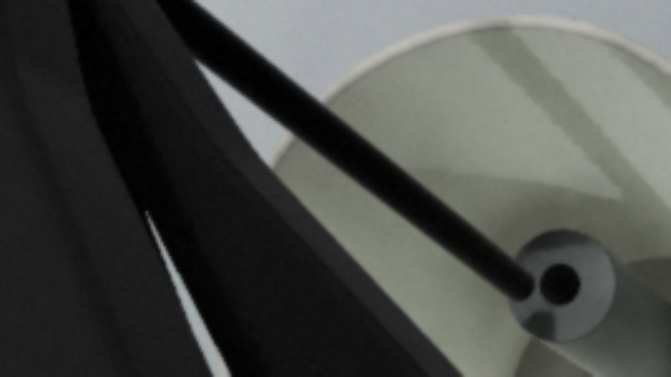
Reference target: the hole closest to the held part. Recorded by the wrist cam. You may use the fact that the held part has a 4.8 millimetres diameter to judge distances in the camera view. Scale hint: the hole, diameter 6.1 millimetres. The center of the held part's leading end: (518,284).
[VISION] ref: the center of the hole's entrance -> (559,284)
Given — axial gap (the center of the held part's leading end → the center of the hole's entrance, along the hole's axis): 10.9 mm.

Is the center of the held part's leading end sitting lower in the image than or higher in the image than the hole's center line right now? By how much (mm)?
2.5 mm lower
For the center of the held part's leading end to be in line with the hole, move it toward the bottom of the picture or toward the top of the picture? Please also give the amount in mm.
2.5 mm up
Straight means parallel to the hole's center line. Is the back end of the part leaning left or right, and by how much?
Left, 2°
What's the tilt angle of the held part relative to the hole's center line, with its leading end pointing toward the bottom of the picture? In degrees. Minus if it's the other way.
4
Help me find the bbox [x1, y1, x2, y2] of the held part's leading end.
[502, 267, 535, 302]
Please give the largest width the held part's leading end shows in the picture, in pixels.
35
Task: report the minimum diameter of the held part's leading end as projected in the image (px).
31
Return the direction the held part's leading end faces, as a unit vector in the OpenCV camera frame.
[0.53, 0.48, 0.70]
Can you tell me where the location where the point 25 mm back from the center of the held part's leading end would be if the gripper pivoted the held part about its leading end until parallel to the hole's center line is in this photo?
(447,234)
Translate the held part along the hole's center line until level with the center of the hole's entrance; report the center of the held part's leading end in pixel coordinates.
(546,304)
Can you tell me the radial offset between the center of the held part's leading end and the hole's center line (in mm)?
3.4
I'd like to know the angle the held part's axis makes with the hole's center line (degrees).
5
